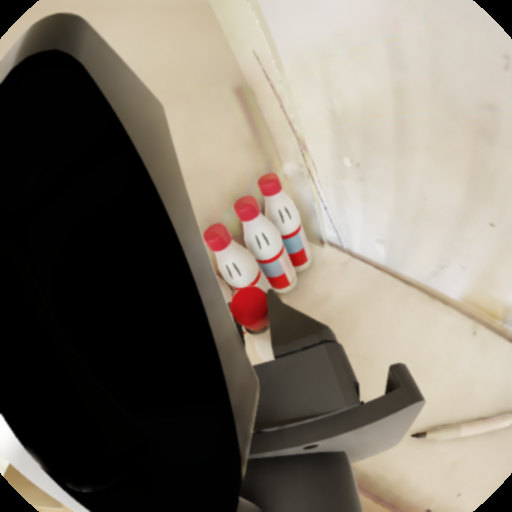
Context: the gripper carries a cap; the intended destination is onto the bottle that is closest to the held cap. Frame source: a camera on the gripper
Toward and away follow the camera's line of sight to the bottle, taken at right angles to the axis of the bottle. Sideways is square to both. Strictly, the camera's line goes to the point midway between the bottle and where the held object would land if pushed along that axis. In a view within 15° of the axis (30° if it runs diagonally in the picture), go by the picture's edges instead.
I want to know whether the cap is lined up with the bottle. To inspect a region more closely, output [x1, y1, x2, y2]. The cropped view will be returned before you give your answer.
[200, 260, 300, 360]
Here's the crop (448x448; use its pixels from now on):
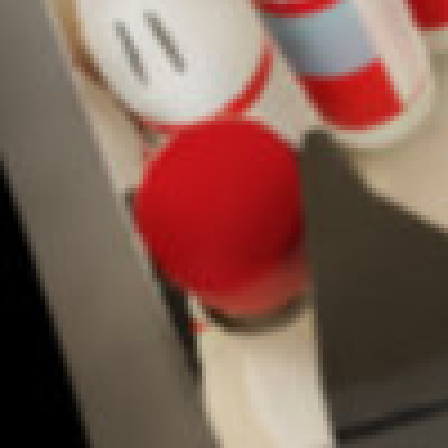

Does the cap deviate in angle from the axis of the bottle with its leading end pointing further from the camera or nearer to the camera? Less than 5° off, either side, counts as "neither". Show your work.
If it were straight, the cap would be seen about 33° from end-on
It's seen about 23° from end-on
Its top leans 33 - 23 = 10° nearer to the camera, so its leading end points further from the camera
So: further

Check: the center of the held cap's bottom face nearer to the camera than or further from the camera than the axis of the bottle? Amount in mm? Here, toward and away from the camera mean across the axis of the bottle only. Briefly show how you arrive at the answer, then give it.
Leading end at [248, 227], bottle at [260, 264]
Gap along the axis ≈ 2.8 mm
Pushed straight on, it lands at [255, 235]
Its miss has a component of 24.9 px further from the camera
Scale that way ≈ 5.95 px/mm
Offset = 24.9 / 5.95 = 4.2 mm
So: further, 4.2 mm

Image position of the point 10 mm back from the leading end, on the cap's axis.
[227, 207]

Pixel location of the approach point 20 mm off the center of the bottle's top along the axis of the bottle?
[205, 203]

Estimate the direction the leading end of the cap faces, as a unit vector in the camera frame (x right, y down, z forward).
[0.28, 0.47, 0.84]

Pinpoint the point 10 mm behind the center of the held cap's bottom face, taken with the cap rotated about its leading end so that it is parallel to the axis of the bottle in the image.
[221, 196]

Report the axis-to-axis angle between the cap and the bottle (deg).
11°
